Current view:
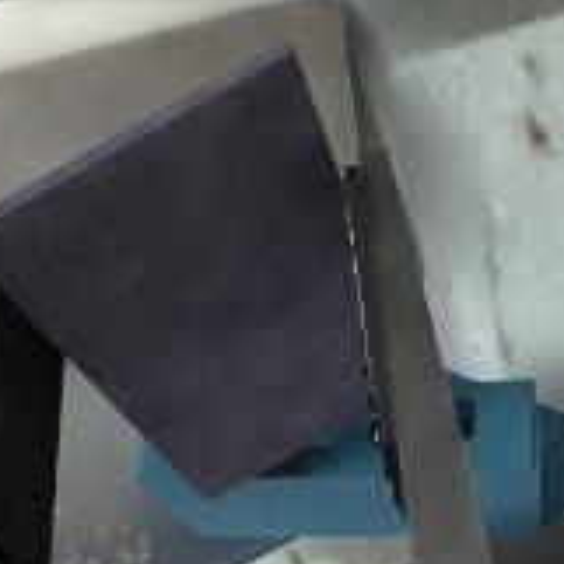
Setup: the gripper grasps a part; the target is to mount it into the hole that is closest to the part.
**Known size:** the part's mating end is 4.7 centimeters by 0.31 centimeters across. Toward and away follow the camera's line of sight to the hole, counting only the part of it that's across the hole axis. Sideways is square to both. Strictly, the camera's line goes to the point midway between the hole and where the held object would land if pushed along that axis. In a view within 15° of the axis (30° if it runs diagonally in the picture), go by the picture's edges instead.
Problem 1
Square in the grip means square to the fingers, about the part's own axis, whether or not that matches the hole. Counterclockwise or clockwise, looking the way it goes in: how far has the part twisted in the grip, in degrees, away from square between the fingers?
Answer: counterclockwise, 20.7 degrees
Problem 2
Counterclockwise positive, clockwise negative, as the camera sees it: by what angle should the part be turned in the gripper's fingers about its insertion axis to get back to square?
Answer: -20.7°
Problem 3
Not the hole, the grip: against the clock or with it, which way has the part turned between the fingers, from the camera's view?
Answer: against
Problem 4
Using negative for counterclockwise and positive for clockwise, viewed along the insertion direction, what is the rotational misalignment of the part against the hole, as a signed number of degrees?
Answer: -30.0°
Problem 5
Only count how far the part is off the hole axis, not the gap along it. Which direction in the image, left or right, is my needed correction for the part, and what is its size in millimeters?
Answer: Right, 8.1 mm
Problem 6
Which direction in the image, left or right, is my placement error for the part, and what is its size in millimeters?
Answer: Left, 8.1 mm
